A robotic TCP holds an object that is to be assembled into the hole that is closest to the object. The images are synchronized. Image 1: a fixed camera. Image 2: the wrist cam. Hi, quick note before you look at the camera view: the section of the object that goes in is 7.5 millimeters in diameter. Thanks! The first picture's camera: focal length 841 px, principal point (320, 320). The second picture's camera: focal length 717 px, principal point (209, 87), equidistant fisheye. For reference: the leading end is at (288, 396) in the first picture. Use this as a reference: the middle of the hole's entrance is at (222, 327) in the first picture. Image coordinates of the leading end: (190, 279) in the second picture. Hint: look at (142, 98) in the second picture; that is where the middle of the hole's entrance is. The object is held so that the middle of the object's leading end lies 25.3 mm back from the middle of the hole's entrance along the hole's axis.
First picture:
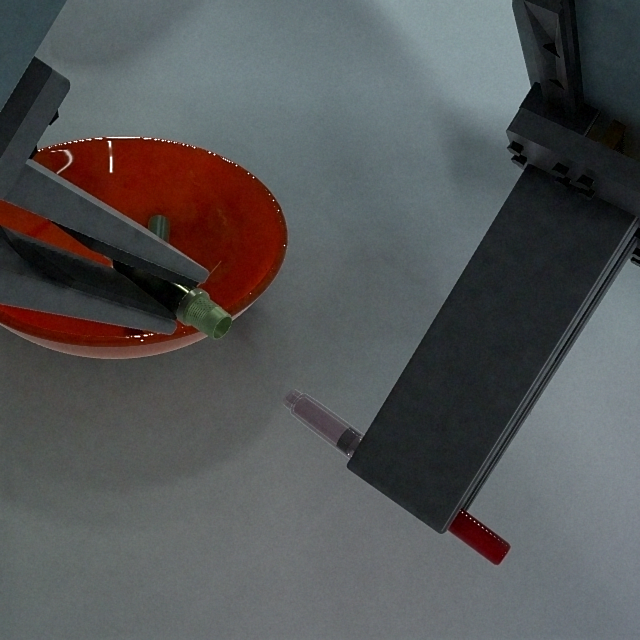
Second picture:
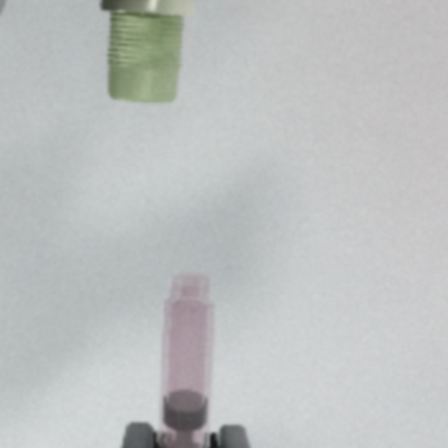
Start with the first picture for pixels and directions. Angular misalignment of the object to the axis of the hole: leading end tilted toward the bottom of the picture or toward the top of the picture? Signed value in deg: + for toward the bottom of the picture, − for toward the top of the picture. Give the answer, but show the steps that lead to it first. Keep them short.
Leading end at (288, 396)
50 mm back along its center line: (435, 505)
If it were straight, that would be at (436, 503)
The difference has a component of 1.9 px toward the bottom of the picture
At about 3.92 px/mm, that's 1.9 / 3.92 = 0.5 mm
Its back end leans asin(0.5 / 50) = 1° that way, so its leading end points toward the top of the picture
Final answer: -1
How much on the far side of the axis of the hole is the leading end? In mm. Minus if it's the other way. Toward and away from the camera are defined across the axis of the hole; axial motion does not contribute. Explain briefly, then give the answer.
The first picture: leading end at (288, 396), hole at (222, 327)
The second picture: leading end at (190, 279), hole at (142, 98)
Let g be the gap along the axis, d the offset away from the first picture's camera, and s the offset downward in the first picture
s ≈ 4.9 mm
In the first picture it looks 26.2 mm out along the axis: 0.89 g + 0.47 d - 0.01 s = 26.2
In the second picture it looks 7.7 mm across the axis (right is positive): 1.0 d - 0.09 s = 7.7
Solving: g = 25.2 mm, d = 8.1 mm
Final answer: 8.1
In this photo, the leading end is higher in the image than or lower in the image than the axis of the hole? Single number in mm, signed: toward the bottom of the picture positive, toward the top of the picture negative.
4.9
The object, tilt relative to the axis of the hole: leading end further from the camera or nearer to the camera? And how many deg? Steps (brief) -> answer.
Leading end at (288, 396)
50 mm back along its center line: (435, 505)
If it were straight, that would be at (436, 503)
The difference has a component of 0.7 px further from the camera
At about 0.65 px/mm, that's 0.7 / 0.65 = 1.1 mm
Its back end leans asin(1.1 / 50) = 1° that way, so its leading end points nearer to the camera
Final answer: nearer, 1 degree
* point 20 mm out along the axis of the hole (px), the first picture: (275, 365)
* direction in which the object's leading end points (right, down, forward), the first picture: [-0.77, -0.52, 0.37]
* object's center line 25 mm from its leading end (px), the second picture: (184, 430)
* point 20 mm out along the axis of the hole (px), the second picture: (135, 255)
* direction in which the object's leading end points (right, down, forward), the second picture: [0.05, -0.99, -0.12]
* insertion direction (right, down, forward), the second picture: [0.06, -0.99, -0.11]
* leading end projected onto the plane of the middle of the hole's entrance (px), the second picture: (202, 95)
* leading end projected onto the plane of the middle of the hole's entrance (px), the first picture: (223, 349)
